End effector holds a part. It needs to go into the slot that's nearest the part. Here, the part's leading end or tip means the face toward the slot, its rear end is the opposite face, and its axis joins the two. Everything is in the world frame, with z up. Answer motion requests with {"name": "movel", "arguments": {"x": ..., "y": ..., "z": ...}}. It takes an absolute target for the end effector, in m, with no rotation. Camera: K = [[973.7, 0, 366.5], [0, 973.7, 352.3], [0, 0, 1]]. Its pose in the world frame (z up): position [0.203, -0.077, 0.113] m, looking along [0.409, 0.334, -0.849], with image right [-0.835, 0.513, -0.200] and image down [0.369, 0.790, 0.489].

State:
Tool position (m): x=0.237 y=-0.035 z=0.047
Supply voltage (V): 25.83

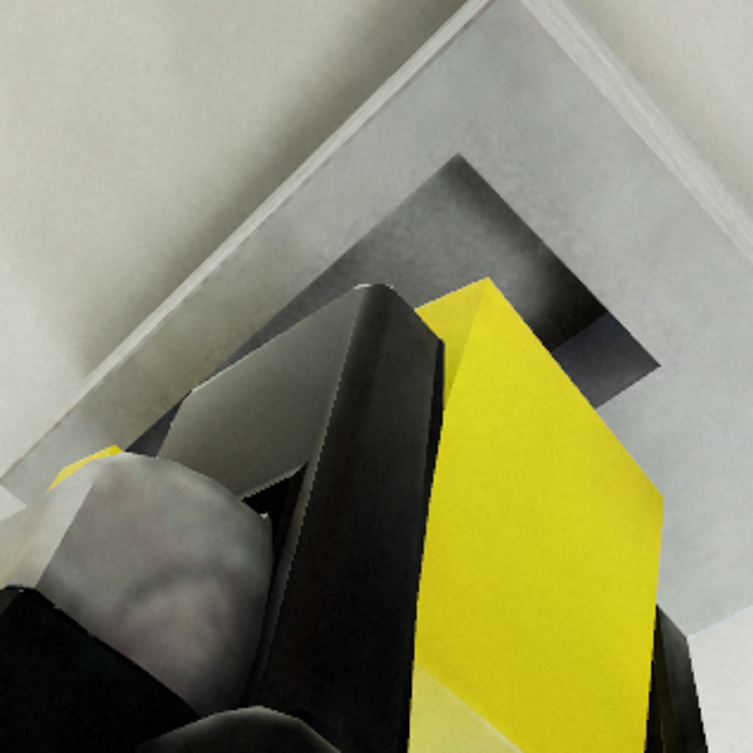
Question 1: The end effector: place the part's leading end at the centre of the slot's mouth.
{"name": "movel", "arguments": {"x": 0.237, "y": -0.035, "z": 0.038}}
